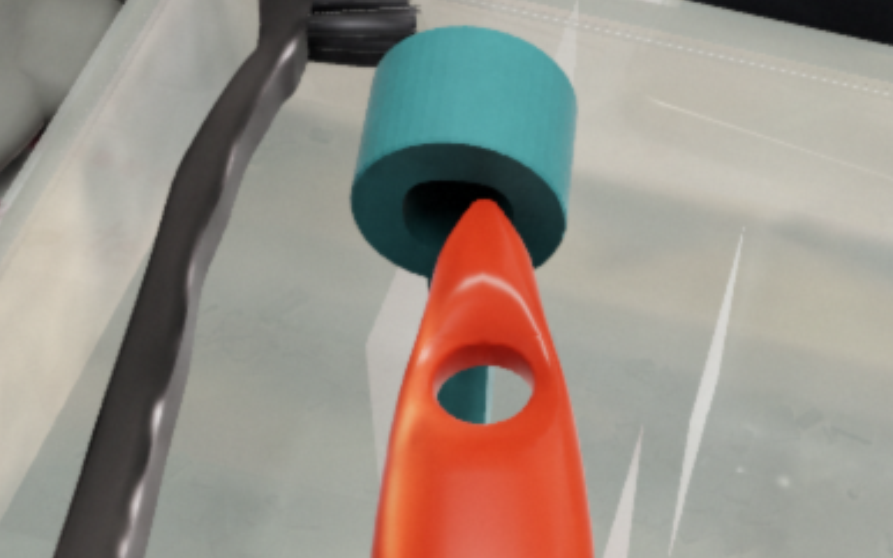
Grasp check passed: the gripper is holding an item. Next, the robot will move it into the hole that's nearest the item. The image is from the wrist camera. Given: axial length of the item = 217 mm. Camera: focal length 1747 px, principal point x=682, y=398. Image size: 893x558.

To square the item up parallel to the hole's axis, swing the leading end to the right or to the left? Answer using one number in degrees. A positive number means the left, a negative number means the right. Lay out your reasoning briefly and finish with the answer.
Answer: Leading end at x=485, y=208
30 mm back along its center line: x=484, y=420
If it were straight, that would be at x=457, y=420
The difference has a component of 26.5 px to the right
At about 9.47 px/mm, that's 26.5 / 9.47 = 2.8 mm
Its back end leans asin(2.8 / 30) = 5° that way, so its leading end points to the left
=> -5
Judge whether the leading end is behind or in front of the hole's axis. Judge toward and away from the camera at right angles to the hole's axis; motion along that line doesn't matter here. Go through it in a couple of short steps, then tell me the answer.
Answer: Leading end at x=485, y=208, hole at x=458, y=217
Gap along the axis ≈ 0.5 mm
Pushed straight in, it lands at x=485, y=205
Its miss has a component of 15.6 px toward the viewer
Scale that way ≈ 5.65 px/mm
Offset = 15.6 / 5.65 = 2.8 mm
=> In front
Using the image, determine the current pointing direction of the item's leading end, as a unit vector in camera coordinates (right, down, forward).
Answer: [-0.06, -0.81, 0.58]
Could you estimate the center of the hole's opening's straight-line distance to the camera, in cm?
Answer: 20.8 cm
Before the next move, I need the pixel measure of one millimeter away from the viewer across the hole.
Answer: 5.6
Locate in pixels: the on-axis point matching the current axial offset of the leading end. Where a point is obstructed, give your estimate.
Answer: x=458, y=220
